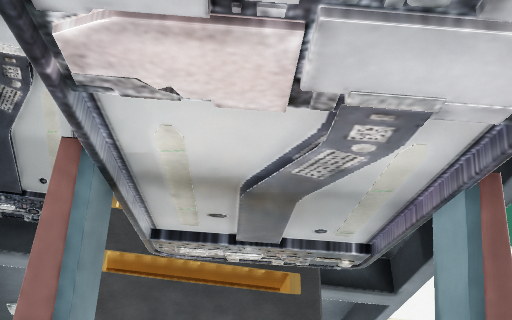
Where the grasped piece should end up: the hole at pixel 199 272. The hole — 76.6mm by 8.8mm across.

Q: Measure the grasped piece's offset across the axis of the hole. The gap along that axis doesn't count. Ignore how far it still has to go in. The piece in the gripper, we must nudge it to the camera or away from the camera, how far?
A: Away from the camera, 2.2 mm.

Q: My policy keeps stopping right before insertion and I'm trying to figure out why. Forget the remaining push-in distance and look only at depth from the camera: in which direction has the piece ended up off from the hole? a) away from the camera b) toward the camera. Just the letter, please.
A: b

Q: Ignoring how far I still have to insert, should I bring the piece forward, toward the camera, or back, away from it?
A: I should bring it back.

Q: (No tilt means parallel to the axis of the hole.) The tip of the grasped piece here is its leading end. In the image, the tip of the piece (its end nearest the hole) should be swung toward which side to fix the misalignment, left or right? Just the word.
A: left

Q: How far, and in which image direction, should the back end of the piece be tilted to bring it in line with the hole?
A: 4° to the right

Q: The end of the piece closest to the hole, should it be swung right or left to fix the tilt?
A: It should be swung left.

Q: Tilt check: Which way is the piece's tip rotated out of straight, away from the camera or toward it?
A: The tip is rotated 18° away from the camera.

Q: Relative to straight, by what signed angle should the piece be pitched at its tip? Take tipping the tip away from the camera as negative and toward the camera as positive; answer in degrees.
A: +18°

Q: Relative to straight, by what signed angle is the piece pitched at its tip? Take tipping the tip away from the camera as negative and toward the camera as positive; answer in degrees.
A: -18°

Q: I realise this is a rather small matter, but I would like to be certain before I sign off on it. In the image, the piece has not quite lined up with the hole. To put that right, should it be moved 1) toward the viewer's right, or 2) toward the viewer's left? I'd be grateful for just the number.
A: 2

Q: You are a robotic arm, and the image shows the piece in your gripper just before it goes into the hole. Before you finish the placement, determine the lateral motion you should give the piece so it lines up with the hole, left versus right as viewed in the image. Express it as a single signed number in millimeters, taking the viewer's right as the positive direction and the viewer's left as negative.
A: -17.7 mm
